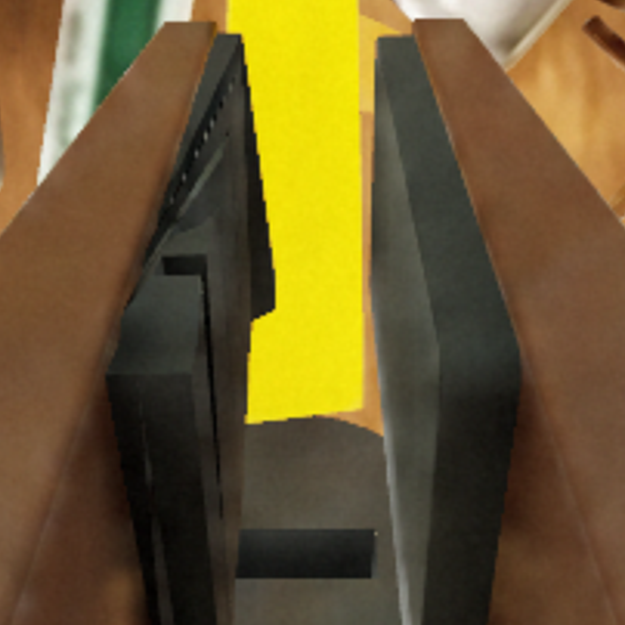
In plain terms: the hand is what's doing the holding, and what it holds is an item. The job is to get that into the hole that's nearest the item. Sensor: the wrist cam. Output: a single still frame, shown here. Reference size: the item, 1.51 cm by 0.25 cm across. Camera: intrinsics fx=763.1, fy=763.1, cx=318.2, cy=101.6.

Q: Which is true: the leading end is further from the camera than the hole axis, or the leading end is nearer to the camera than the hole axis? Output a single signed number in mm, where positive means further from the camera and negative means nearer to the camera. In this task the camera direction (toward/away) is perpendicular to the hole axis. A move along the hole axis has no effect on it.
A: 4.3

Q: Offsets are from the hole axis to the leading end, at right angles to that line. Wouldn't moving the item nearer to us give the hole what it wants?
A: Yes

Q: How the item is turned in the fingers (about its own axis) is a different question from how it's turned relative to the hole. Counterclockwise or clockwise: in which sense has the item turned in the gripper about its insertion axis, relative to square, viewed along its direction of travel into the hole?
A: Counterclockwise

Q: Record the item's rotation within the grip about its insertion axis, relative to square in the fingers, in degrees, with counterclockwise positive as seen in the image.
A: +10°

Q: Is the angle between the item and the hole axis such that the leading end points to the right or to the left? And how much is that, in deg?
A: 0°

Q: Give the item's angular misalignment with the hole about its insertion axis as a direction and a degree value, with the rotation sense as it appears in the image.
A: anticlockwise 10 deg

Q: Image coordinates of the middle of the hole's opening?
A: (295, 552)

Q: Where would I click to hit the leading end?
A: (291, 408)

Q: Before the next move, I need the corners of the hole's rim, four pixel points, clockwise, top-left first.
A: (216, 528), (375, 528), (379, 578), (210, 578)

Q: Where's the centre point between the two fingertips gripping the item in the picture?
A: (316, 169)

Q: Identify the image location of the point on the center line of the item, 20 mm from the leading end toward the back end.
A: (292, 256)

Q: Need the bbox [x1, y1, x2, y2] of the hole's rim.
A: [210, 528, 379, 578]

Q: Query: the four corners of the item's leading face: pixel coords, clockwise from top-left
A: (220, 408), (357, 391), (362, 408), (222, 427)

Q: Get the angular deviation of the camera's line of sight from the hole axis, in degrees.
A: 34°

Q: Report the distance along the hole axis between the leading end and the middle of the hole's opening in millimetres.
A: 17.7 mm

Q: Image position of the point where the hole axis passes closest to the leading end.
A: (295, 442)

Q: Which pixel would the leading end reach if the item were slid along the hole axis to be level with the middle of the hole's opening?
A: (291, 517)
